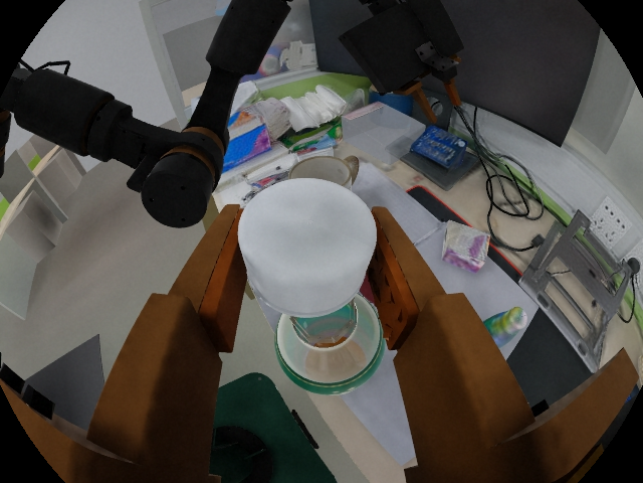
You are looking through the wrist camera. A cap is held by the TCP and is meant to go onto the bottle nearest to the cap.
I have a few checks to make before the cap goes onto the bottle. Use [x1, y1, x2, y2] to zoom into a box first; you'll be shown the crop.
[210, 180, 440, 410]
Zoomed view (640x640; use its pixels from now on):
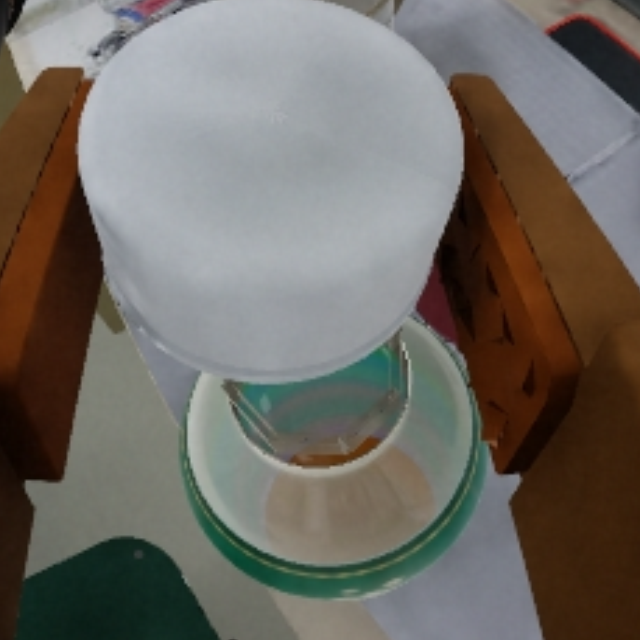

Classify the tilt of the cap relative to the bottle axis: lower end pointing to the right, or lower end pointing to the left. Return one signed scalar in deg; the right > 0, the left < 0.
-8

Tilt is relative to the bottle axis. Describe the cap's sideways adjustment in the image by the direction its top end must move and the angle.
Left, 8°

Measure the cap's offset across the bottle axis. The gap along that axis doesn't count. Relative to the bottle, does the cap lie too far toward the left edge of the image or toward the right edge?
It lies too far toward the left edge.

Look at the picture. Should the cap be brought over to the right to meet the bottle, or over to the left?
right

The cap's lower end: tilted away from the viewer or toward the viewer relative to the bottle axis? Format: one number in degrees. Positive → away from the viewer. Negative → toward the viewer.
2

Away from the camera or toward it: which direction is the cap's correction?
Toward the camera.

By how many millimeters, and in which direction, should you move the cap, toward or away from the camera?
0.9 mm toward the camera
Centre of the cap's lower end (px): [267, 227]
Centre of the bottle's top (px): [312, 356]
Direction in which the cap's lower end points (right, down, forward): [-0.07, 0.59, 0.80]
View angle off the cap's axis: 32°
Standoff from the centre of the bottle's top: 31.6 mm
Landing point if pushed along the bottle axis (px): [299, 353]
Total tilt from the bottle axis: 9°
